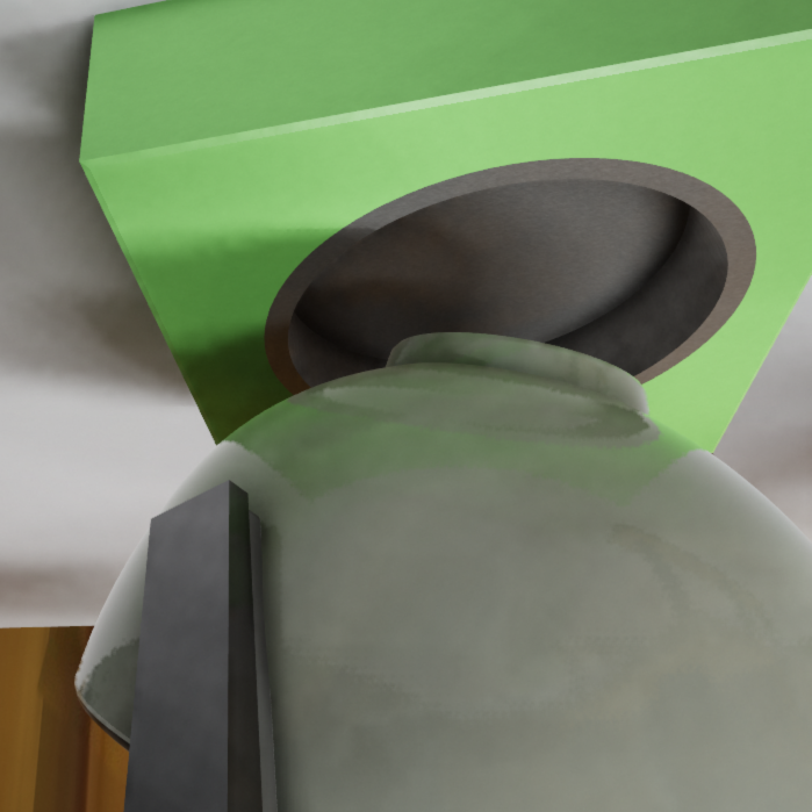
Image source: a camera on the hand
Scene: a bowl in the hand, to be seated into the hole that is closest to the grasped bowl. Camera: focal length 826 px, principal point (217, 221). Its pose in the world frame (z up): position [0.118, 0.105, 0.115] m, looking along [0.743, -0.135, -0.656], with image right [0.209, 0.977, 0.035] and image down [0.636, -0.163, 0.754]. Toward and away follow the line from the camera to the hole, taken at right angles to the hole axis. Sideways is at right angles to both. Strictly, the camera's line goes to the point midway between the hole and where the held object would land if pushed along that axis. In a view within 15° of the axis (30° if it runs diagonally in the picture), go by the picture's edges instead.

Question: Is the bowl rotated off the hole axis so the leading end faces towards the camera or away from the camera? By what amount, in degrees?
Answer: Towards, 11 degrees

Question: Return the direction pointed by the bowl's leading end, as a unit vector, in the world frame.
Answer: [-0.25, 0.35, -0.90]

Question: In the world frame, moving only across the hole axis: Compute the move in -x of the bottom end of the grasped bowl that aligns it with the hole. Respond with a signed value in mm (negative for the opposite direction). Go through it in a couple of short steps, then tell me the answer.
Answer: Move right ≈ 0.0 mm, along [-0.19, 0.98, 0.00]
Move away from the camera ≈ 0.1 mm, along [0.98, 0.19, 0.00]
x: 0.0 × -0.19 + 0.1 × 0.98 = 0.1 mm
Answer: -0.1

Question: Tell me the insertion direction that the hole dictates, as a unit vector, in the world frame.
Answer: [0.00, 0.00, -1.00]

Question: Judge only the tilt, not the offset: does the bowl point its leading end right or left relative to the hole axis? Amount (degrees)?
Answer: Right, 23 degrees
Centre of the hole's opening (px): (498, 325)
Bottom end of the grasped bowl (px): (513, 372)
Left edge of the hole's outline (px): (299, 374)
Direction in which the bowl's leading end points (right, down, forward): [0.26, -0.90, 0.36]
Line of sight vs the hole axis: 59 degrees
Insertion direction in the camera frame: [-0.03, -0.75, 0.66]
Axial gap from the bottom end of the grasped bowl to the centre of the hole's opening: 9.7 mm
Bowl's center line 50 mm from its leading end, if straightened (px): (616, 708)
